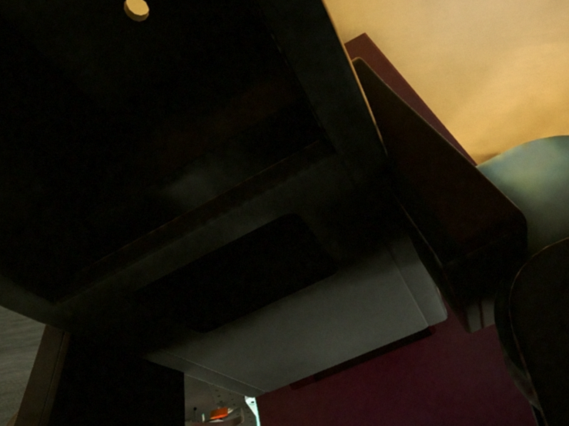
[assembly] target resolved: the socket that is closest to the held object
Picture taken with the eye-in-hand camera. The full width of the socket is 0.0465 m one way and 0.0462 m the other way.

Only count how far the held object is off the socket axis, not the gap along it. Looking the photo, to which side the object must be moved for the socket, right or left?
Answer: Left
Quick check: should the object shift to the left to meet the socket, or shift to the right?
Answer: It should shift to the left.
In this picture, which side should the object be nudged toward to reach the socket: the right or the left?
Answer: It should be nudged toward the left.
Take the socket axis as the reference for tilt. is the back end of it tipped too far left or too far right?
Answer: left
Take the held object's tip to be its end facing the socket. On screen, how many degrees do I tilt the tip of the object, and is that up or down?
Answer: 7°, up
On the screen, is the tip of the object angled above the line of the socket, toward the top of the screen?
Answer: No
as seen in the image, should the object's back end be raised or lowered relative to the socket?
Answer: it should be lowered.
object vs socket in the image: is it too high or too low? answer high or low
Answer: low
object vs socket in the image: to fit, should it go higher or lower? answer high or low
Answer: high
